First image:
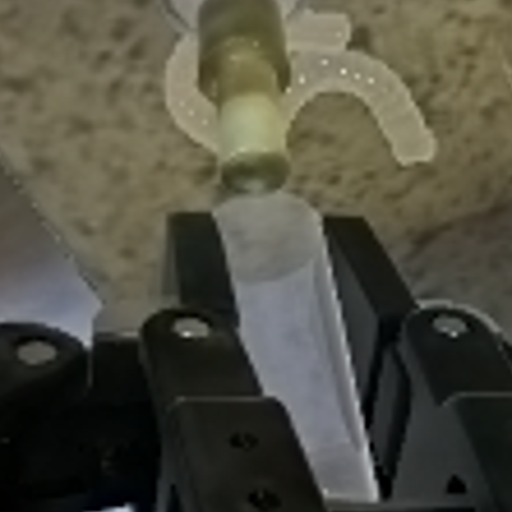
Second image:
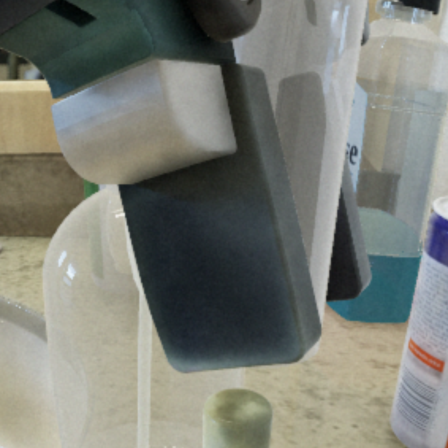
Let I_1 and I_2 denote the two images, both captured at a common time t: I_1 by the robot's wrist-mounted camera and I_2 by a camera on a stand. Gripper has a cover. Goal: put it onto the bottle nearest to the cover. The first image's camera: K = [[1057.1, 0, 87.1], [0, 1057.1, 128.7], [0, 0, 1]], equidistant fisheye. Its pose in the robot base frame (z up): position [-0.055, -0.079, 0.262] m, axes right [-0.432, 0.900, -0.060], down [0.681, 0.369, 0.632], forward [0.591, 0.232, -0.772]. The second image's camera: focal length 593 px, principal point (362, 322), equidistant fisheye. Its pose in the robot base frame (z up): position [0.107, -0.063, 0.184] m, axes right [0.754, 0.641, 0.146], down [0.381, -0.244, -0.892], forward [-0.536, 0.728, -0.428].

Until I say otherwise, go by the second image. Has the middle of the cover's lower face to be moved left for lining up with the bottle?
Yes
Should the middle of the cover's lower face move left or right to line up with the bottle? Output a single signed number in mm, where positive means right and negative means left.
-1.8
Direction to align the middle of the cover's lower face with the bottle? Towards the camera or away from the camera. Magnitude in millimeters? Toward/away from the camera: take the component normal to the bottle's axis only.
Away, 0.6 mm
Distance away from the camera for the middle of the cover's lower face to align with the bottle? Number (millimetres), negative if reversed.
0.6
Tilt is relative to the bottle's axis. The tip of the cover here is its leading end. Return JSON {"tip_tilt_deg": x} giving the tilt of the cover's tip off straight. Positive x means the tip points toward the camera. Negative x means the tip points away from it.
{"tip_tilt_deg": 4}
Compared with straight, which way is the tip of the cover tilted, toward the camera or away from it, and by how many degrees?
Toward the camera, 4°
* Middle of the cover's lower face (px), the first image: (259, 239)
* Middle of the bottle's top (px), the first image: (254, 176)
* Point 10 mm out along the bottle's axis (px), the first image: (258, 216)
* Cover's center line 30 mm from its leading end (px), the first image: (283, 383)
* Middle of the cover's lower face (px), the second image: (253, 337)
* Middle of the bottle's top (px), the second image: (238, 404)
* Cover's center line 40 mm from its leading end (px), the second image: (279, 73)
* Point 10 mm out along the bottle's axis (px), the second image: (241, 353)
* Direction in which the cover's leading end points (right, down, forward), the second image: [-0.14, 0.92, 0.37]
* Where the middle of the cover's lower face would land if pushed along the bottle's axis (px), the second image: (249, 407)
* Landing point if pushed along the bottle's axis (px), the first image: (254, 184)
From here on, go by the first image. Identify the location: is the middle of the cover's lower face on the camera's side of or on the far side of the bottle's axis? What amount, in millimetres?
Far side, 1.9 mm
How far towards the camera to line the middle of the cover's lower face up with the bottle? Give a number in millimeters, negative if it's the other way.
1.9
